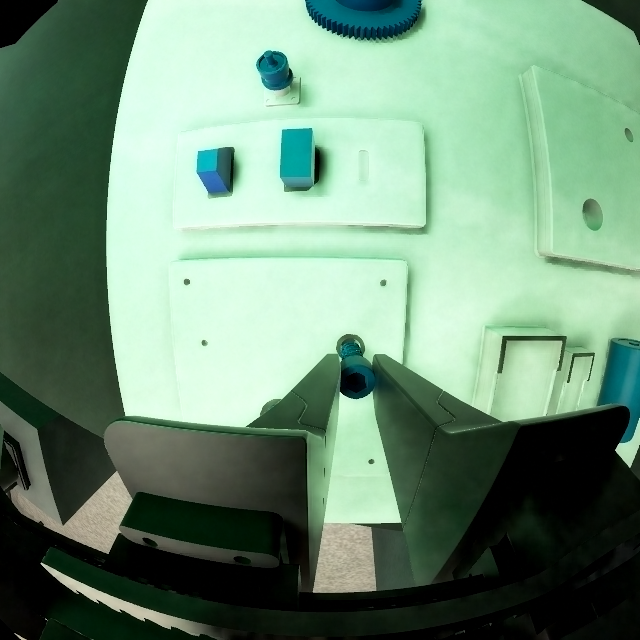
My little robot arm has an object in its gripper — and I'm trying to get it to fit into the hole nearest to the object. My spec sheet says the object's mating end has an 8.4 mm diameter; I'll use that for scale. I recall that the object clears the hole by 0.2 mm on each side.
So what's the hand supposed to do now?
Tilt the object's back end 6° to the near side, pivoting on its leading end. Move the object 2 mm to the far side. Then guide it straight in.
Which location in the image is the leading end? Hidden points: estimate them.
[350, 350]
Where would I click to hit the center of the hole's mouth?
[350, 347]
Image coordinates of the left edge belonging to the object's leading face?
[340, 352]
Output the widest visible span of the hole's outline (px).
20
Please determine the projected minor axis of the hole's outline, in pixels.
19
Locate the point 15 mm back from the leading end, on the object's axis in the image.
[353, 366]
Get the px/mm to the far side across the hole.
2.2
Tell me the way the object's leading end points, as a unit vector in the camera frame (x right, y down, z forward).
[0.03, -0.29, 0.96]
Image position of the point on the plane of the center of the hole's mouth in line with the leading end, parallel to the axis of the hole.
[349, 343]
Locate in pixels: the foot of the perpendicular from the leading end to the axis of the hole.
[351, 355]
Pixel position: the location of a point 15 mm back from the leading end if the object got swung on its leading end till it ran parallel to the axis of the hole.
[351, 362]
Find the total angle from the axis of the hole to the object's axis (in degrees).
6
